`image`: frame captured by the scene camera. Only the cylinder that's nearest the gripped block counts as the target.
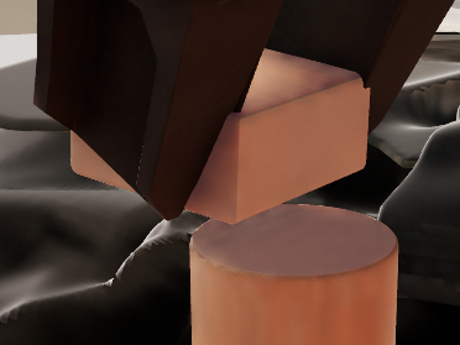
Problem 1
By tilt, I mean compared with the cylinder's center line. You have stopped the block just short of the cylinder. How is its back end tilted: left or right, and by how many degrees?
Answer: Right, 2.3°

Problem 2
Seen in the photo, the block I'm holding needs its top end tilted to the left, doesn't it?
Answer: Yes

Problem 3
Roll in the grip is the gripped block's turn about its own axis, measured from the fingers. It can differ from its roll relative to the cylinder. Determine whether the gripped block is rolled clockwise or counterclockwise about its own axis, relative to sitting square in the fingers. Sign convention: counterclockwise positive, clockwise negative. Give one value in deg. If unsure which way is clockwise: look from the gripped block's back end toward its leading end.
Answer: 1.6

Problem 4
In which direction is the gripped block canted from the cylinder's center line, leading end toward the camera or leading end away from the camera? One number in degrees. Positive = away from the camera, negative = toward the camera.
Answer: 1.4

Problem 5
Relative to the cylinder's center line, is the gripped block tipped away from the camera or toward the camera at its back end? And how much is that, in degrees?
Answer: Toward, 1.4°

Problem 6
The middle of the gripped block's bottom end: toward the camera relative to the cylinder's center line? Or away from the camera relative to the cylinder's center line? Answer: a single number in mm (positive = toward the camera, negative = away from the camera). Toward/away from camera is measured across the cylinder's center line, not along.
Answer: -4

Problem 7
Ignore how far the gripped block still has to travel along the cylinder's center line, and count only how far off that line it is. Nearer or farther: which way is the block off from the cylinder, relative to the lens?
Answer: Farther

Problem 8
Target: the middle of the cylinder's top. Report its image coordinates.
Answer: (294, 237)

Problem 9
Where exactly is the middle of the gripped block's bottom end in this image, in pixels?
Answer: (220, 171)

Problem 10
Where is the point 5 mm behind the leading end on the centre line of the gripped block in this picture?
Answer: (221, 137)

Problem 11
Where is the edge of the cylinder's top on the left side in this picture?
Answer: (188, 237)

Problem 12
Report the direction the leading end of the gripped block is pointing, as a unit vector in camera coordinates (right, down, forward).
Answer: [-0.05, 0.91, 0.40]

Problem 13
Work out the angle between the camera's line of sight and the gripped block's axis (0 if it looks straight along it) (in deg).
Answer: 70.4°

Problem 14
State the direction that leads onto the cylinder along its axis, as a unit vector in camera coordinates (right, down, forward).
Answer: [-0.01, 0.92, 0.38]

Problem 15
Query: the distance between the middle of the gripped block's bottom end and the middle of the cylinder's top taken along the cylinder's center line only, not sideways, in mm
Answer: 8 mm

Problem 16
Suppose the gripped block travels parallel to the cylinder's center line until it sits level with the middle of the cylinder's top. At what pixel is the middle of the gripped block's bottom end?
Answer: (220, 226)

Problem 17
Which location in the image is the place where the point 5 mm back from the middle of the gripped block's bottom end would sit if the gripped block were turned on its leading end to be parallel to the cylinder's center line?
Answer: (219, 137)
